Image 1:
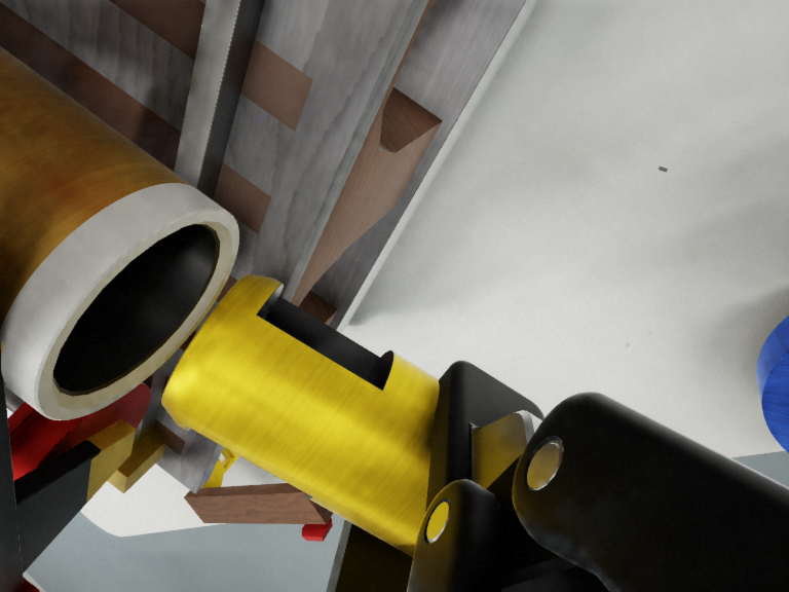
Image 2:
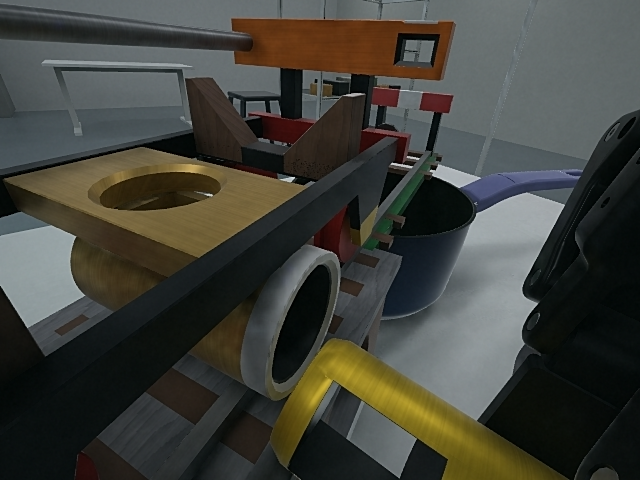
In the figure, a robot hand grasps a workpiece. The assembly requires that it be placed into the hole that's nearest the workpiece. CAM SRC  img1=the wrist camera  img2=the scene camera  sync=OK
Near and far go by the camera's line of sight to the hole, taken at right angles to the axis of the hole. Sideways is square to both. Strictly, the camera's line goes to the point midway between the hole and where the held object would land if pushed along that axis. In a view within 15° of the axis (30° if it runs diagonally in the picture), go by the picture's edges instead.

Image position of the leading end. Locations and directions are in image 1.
[207, 337]
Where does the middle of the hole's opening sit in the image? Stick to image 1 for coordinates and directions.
[152, 315]
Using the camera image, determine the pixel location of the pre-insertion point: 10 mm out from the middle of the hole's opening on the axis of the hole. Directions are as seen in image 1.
[201, 351]
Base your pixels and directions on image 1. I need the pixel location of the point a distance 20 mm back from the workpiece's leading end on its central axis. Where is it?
[299, 390]
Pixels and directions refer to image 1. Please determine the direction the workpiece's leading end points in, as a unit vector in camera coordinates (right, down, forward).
[-0.84, -0.53, -0.12]
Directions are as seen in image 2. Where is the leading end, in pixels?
[304, 387]
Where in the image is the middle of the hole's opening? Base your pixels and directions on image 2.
[309, 322]
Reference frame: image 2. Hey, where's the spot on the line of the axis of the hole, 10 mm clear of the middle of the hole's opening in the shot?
[342, 337]
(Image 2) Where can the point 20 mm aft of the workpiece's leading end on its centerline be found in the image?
[373, 437]
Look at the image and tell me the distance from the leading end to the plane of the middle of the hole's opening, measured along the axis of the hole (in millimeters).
5.1
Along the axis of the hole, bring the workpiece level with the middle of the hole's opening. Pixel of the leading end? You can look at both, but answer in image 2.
[287, 378]
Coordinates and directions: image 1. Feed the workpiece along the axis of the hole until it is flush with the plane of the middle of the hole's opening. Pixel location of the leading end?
[186, 321]
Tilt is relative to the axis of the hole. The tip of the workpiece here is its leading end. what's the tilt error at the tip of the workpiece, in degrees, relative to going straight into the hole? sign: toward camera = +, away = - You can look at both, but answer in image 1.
+8.2°
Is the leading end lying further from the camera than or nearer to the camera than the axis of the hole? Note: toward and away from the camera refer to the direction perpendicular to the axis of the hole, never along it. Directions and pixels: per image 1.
further
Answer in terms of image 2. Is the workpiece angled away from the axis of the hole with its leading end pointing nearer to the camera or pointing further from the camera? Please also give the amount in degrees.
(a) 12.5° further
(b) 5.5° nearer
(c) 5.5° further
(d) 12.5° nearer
b
